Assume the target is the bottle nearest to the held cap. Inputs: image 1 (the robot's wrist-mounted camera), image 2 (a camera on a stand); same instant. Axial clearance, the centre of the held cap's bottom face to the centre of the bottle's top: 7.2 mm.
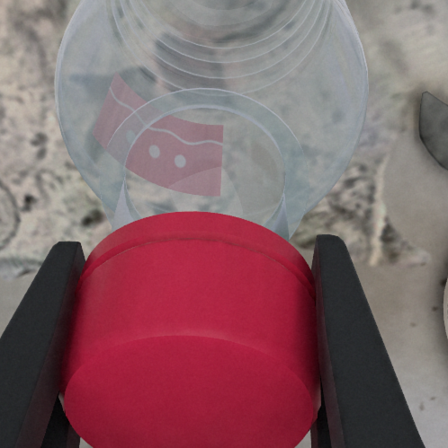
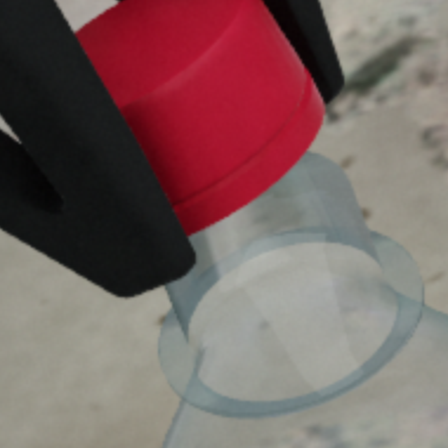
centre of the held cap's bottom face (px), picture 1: [198, 294]
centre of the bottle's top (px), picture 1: [200, 240]
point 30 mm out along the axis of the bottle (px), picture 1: [188, 386]
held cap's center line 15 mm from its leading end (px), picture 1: [190, 392]
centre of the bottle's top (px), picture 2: [251, 218]
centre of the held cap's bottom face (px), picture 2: [206, 166]
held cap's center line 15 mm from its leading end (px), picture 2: [143, 65]
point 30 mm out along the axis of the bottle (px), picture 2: [174, 23]
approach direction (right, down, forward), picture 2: [0.25, 0.74, 0.63]
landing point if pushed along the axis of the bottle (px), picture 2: [224, 212]
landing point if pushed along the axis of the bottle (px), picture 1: [200, 265]
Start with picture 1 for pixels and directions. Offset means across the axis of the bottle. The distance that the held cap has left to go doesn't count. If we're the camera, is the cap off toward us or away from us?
away from us
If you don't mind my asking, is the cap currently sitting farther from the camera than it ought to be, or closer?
farther
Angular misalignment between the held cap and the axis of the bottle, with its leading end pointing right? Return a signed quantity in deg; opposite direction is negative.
0
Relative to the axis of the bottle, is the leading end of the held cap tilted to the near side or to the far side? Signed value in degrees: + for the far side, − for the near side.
-16
